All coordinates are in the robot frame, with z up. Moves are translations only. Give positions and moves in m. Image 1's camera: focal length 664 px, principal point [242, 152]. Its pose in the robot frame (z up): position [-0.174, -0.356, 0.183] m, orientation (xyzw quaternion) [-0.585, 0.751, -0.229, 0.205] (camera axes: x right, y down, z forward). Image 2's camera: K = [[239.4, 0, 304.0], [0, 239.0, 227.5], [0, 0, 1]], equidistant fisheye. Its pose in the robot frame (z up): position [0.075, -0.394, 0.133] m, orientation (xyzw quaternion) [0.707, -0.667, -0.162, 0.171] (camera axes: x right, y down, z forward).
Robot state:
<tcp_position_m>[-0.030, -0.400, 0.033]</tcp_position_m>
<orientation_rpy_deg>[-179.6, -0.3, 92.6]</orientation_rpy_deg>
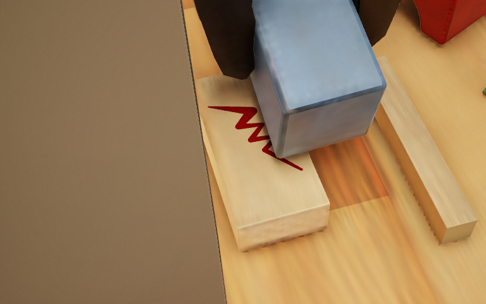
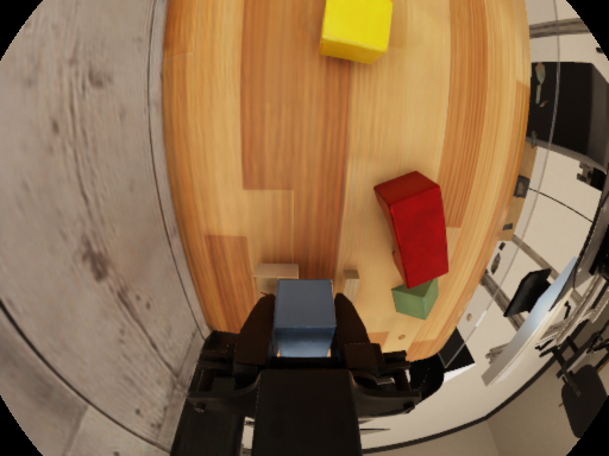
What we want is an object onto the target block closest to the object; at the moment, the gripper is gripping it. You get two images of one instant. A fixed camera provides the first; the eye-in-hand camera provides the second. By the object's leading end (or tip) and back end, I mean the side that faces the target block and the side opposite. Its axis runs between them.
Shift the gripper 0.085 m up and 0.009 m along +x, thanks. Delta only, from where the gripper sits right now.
[0.009, 0.000, 0.085]
